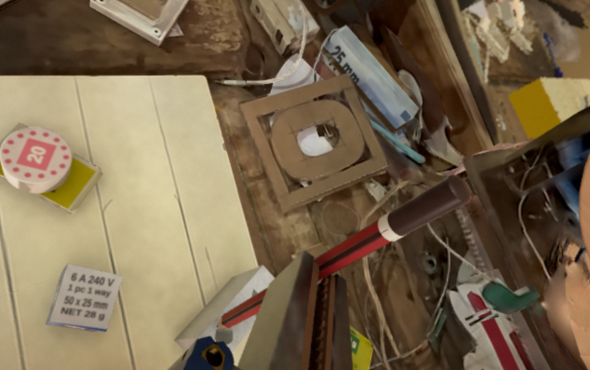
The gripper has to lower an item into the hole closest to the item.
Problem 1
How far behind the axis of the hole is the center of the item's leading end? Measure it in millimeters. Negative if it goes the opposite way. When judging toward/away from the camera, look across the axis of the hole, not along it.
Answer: -4.2

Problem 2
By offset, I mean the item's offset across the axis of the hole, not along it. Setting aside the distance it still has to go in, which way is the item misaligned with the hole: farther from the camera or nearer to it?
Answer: Nearer

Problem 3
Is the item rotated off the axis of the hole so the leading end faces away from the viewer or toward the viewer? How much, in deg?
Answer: 2° toward

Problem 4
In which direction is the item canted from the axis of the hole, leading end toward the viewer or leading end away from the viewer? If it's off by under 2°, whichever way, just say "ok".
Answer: toward
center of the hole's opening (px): (224, 335)
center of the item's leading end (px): (216, 326)
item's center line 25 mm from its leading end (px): (235, 315)
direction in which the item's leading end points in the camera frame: [-0.47, 0.47, 0.75]
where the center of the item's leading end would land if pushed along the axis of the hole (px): (216, 326)
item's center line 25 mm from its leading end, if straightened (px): (234, 324)
